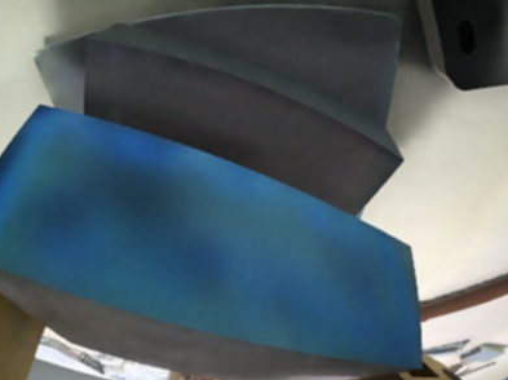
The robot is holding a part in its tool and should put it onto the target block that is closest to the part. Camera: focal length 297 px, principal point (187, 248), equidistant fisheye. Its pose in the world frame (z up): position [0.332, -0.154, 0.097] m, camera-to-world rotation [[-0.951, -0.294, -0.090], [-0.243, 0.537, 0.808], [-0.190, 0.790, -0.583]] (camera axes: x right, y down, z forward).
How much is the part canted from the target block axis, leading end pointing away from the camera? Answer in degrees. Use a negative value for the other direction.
-8
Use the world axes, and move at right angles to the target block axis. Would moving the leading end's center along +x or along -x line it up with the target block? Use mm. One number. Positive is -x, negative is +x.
0.5
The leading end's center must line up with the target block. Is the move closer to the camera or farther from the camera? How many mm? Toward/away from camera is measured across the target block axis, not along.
Closer, 0.5 mm
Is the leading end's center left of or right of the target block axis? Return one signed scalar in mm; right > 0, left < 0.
-0.6
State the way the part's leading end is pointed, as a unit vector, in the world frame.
[0.03, -0.14, -0.99]
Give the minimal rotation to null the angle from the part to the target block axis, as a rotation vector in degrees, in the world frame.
[8, 2, 0]
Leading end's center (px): (205, 266)
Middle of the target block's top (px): (221, 185)
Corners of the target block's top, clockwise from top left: (86, 37), (409, 161), (294, 278), (83, 212)
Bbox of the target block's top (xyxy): [83, 37, 409, 278]
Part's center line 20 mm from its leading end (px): (189, 347)
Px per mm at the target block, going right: 3.3
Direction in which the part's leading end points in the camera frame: [0.19, -0.87, 0.46]
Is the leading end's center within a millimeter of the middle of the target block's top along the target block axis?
No
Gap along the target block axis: 29.7 mm
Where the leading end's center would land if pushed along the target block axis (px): (219, 186)
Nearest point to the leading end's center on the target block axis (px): (207, 265)
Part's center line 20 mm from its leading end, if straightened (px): (189, 344)
